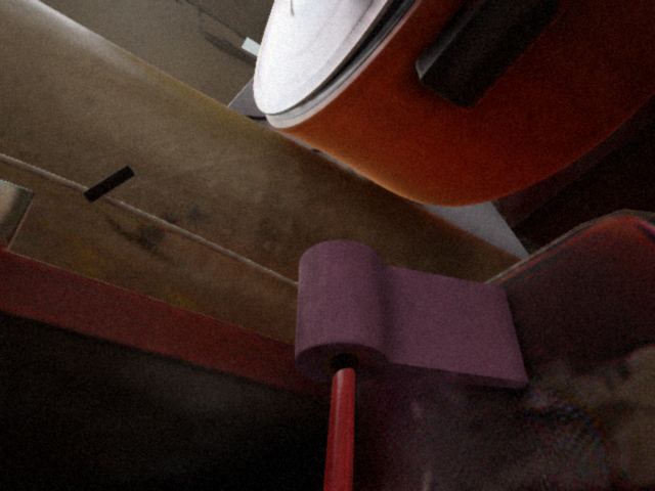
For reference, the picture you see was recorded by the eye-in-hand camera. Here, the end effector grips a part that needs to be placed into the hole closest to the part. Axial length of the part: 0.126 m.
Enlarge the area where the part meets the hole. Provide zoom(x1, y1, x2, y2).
zoom(220, 260, 450, 490)
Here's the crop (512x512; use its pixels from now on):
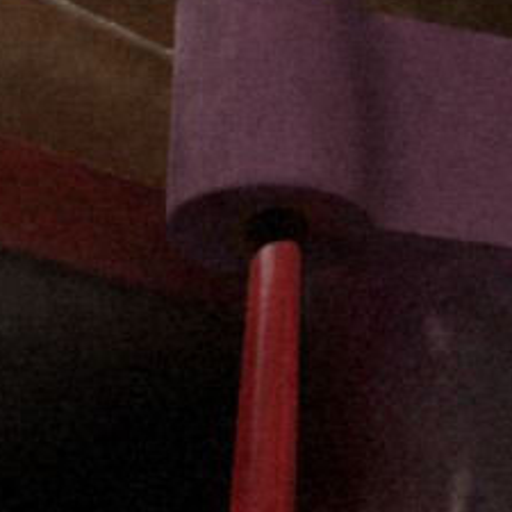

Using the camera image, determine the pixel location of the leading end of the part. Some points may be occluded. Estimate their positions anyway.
(274, 260)

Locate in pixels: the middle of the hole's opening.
(270, 233)

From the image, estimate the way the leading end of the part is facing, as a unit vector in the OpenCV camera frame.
[0.06, -0.68, 0.73]

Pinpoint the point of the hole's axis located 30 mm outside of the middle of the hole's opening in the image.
(273, 427)

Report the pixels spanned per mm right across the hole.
6.2

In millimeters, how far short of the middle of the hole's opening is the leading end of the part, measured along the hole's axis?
9.5 mm

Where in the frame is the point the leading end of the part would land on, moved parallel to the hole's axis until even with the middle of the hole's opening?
(273, 202)

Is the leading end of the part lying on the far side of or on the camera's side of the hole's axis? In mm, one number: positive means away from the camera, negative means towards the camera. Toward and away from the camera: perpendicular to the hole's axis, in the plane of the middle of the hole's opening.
-10.7

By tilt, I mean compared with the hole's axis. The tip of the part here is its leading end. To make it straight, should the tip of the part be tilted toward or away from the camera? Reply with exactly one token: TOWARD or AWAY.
TOWARD

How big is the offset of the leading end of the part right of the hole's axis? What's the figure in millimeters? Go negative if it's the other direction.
0.5

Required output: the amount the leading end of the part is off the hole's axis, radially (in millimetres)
10.7
